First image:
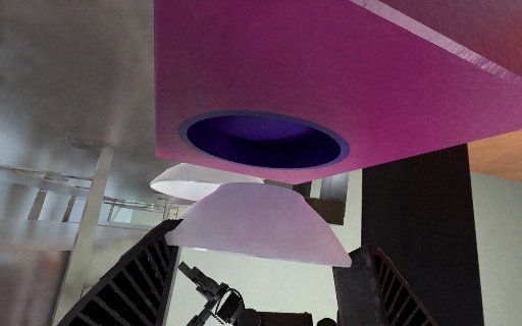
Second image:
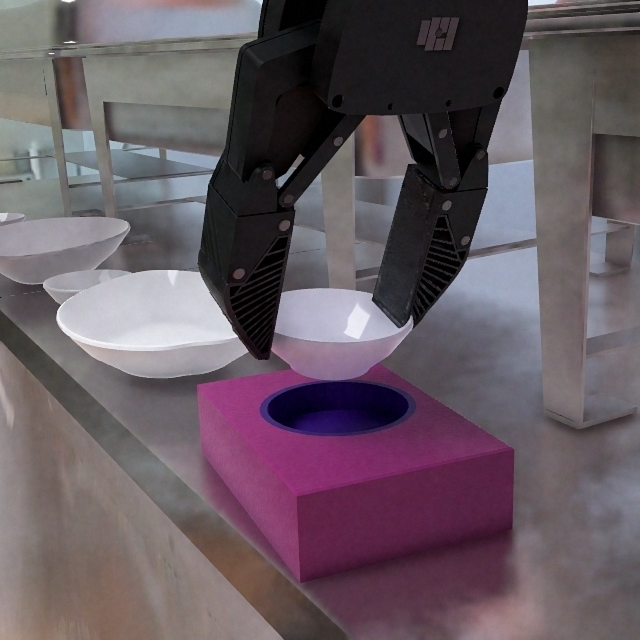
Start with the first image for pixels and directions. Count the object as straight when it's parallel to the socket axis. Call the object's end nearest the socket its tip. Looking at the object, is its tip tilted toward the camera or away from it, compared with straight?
away
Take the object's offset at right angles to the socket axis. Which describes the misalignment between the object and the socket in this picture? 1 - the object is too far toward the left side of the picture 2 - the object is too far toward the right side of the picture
2
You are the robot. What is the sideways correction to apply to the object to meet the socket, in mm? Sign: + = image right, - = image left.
-1 mm
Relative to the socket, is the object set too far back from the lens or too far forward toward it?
Too far back from the lens, 3 mm.
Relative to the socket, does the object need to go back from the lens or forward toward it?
Forward toward the lens, 3 mm.
